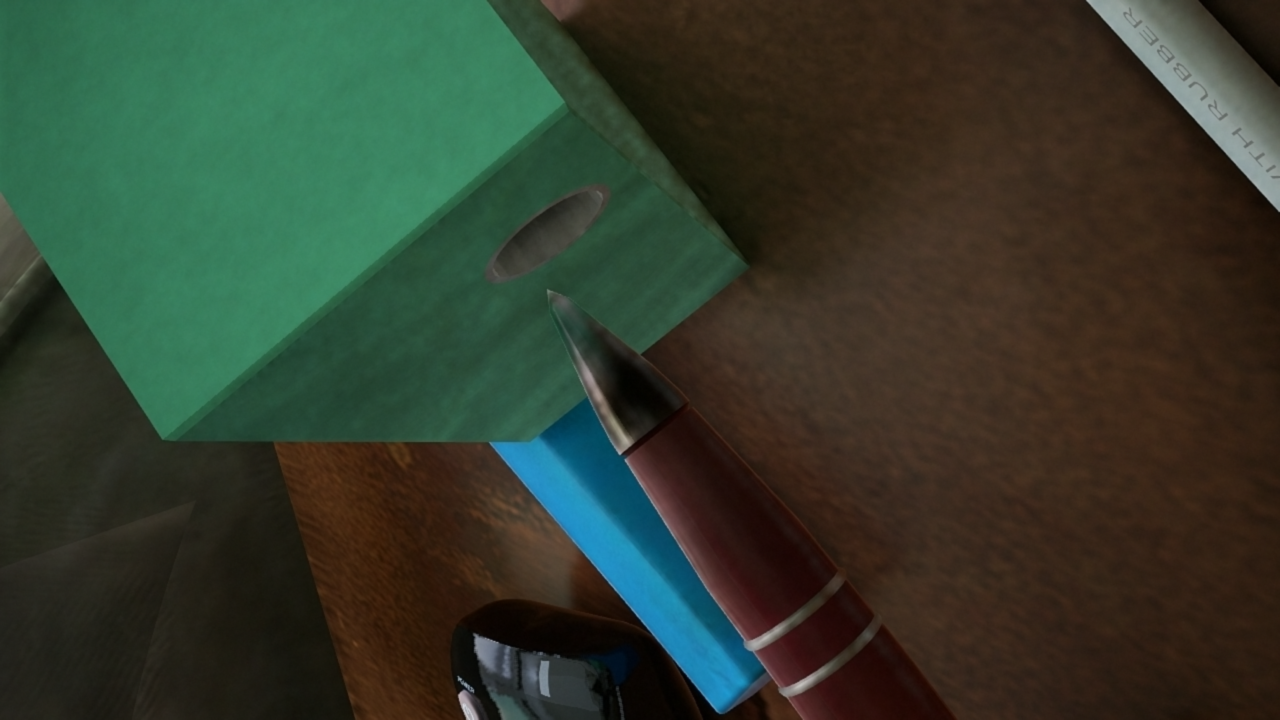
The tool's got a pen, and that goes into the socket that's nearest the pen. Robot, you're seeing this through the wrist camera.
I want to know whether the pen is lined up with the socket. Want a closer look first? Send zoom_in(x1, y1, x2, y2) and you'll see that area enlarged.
zoom_in(380, 150, 820, 590)
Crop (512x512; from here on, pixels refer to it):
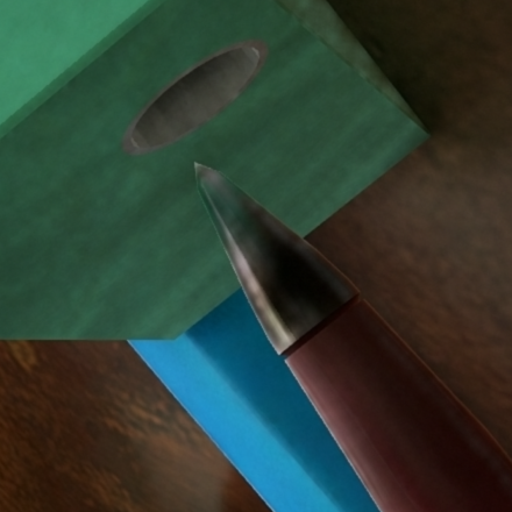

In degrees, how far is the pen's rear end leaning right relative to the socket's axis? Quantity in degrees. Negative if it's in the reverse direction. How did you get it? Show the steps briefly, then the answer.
Leading end at x=194, y=162
30 mm back along its center line: x=425, y=460
If it were straight, that would be at x=419, y=466
The difference has a component of 7.3 px right
At about 12.88 px/mm, that's 7.3 / 12.88 = 0.6 mm
Its rear end leans asin(0.6 / 30) = 1° that way, so its leading end points left
=> 1

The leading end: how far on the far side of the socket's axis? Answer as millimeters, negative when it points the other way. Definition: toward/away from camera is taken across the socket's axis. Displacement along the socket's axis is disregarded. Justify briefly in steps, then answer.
Leading end at x=194, y=162, socket at x=195, y=98
Gap along the axis ≈ 2.7 mm
Pushed straight in, it lands at x=174, y=135
Its miss has a component of 17.5 px away from the camera
Scale that way ≈ 3.77 px/mm
Offset = 17.5 / 3.77 = 4.6 mm
=> 4.6

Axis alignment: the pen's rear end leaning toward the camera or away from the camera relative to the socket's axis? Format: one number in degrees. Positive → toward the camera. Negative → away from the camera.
-7
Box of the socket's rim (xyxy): [130, 47, 259, 148]
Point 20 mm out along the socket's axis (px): x=349, y=302
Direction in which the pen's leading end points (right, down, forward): [-0.61, -0.79, 0.07]
